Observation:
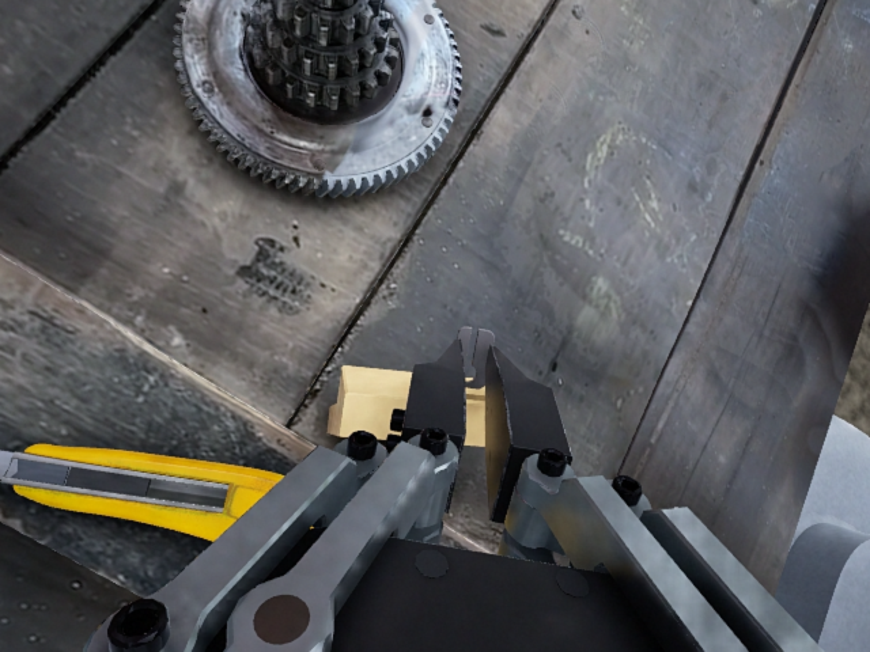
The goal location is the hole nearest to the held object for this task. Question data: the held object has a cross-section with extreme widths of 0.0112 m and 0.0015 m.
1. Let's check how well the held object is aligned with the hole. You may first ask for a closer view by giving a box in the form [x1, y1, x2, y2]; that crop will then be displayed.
[400, 290, 540, 430]
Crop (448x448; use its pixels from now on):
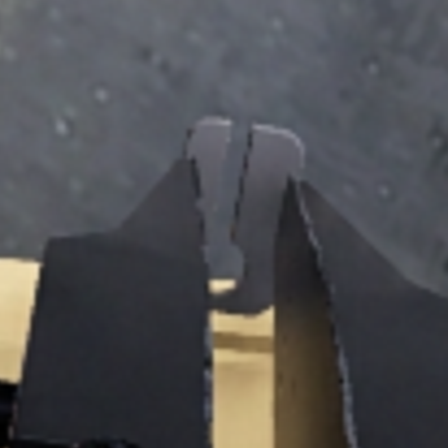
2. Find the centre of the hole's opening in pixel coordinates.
[218, 340]
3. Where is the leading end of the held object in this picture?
[213, 310]
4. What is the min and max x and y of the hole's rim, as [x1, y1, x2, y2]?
[137, 324, 299, 356]
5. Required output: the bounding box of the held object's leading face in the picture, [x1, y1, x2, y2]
[158, 298, 268, 321]
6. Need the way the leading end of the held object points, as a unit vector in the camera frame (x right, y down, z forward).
[-0.16, 0.95, 0.26]
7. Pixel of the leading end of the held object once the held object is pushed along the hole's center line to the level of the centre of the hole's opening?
[207, 339]
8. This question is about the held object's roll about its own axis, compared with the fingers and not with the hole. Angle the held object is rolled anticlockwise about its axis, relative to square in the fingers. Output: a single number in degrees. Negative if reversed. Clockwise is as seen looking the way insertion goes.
0
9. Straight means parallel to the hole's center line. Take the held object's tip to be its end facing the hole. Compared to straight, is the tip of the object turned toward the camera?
No
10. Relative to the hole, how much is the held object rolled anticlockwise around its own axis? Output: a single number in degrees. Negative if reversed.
-12
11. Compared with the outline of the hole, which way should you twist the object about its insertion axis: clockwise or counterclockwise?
Twist it counterclockwise.
